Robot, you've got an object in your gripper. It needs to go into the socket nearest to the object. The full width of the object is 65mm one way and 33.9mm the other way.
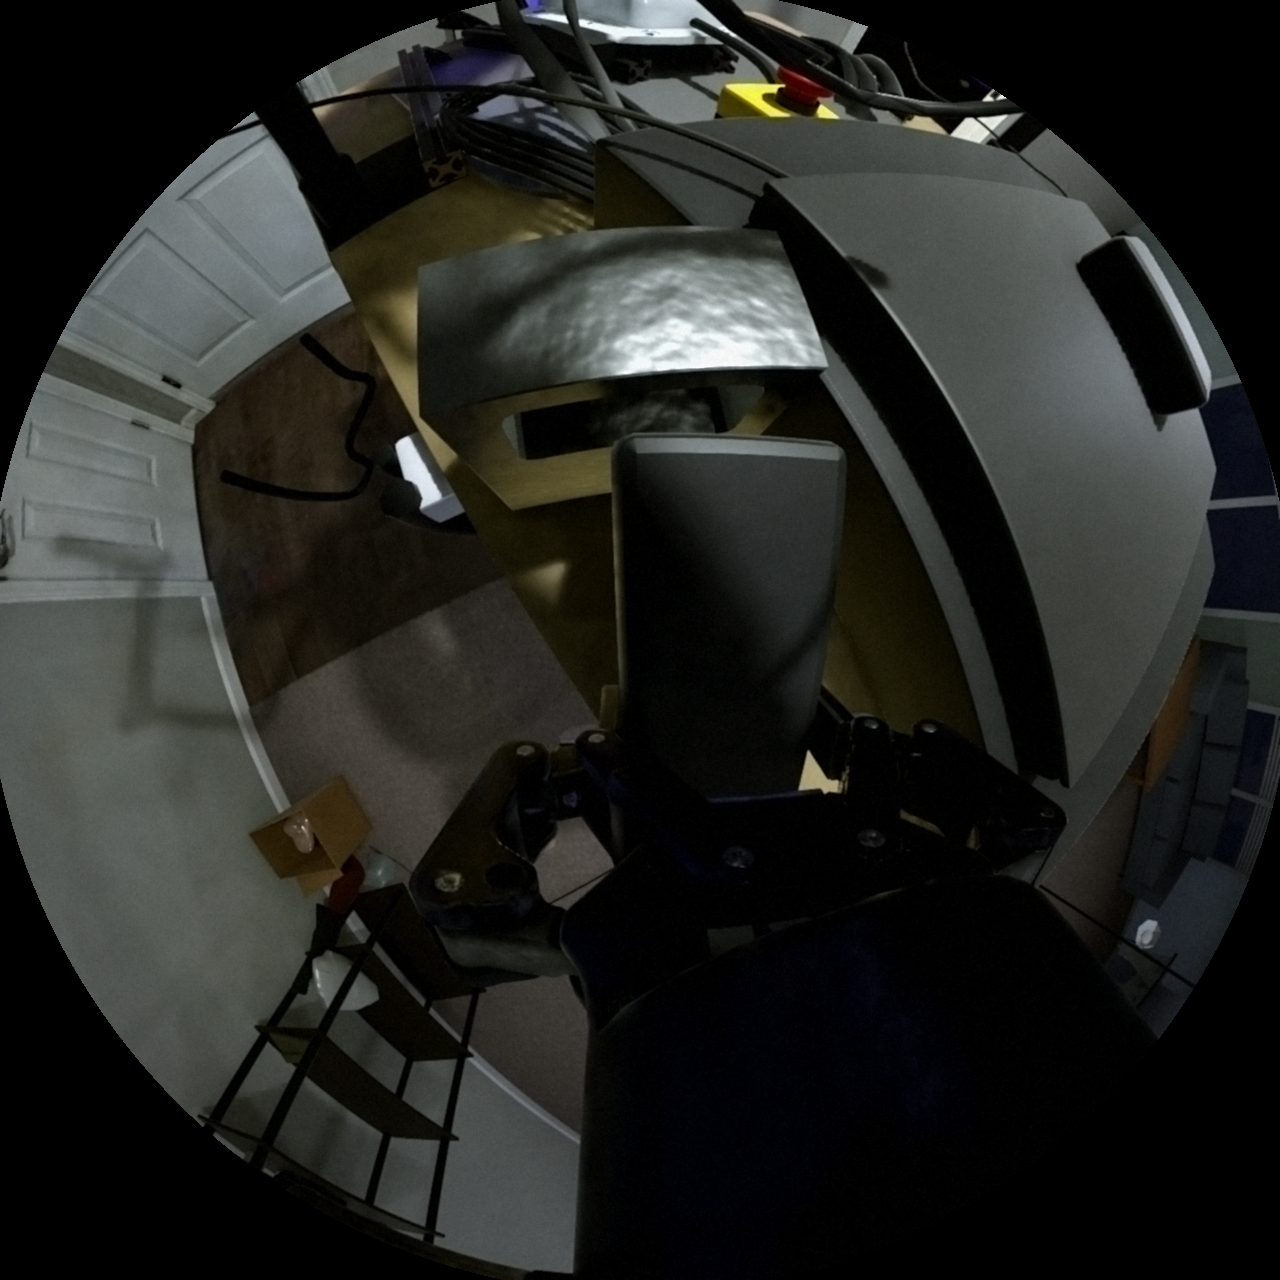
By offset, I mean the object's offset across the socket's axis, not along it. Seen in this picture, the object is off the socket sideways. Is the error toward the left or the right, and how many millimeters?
Toward the right, 25.2 mm
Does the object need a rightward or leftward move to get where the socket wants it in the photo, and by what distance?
Leftward, 25.2 mm
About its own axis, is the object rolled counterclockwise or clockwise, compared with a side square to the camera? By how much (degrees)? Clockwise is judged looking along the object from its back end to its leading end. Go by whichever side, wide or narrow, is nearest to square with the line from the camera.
16 deg clockwise
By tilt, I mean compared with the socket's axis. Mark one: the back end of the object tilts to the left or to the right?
left
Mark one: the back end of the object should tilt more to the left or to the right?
right
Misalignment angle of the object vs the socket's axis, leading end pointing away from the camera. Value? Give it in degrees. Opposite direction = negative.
-17
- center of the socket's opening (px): [633, 422]
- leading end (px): [725, 435]
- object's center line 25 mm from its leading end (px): [724, 519]
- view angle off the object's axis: 88 deg
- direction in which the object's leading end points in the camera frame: [-0.02, -0.91, -0.41]
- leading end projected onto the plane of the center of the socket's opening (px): [720, 410]
